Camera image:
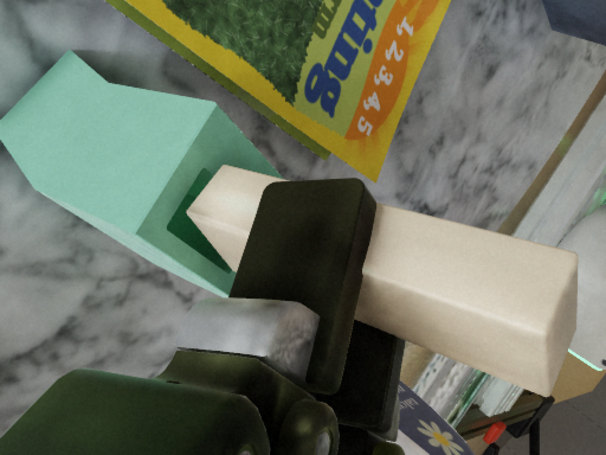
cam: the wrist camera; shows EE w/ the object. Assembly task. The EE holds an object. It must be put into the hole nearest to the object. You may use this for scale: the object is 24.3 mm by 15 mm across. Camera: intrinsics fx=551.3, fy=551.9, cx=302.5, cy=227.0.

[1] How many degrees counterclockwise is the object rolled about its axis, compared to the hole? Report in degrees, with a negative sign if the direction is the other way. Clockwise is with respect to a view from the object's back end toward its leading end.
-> -10
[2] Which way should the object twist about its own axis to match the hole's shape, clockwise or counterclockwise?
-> counterclockwise
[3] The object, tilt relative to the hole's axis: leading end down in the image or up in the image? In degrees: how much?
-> down, 1 degree
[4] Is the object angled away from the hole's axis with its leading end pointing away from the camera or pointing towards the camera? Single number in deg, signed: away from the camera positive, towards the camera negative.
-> -1
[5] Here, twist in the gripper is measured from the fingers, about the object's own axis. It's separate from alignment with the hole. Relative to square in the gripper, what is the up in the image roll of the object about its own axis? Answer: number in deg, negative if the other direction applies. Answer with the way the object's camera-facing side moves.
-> 8
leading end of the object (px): (227, 219)
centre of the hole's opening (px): (217, 223)
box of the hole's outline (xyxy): [165, 166, 260, 274]
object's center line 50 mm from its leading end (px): (413, 281)
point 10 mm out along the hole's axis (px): (245, 234)
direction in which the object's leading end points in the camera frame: [-0.78, -0.24, 0.58]
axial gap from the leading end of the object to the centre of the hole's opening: 2.8 mm
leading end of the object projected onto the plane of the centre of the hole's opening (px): (220, 216)
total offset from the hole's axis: 1.9 mm
